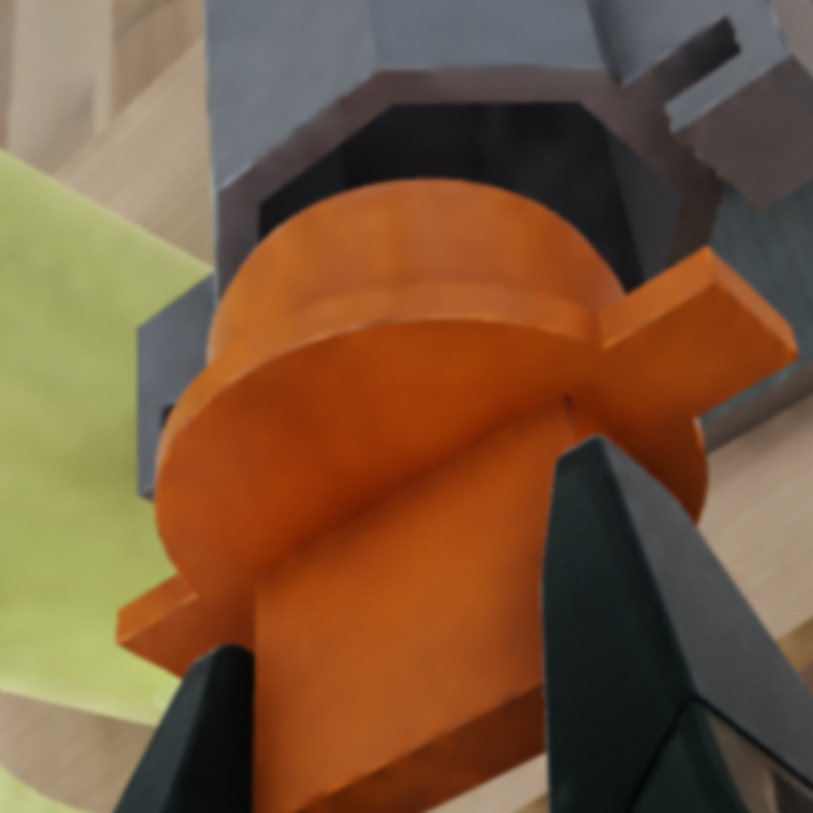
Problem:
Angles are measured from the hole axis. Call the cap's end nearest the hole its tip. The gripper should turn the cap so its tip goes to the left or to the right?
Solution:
So the tip goes to the left.
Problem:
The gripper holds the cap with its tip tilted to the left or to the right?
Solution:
The tip is tilted to the right.
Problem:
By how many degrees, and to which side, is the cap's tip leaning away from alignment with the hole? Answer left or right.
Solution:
3.0 degrees, right
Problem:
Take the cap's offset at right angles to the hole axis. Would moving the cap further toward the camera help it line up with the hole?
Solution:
No
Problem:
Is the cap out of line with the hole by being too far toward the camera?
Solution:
Yes
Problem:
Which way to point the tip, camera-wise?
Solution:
Toward the camera.
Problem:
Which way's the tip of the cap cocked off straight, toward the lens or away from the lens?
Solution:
Away
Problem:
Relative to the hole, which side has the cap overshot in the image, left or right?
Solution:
Left
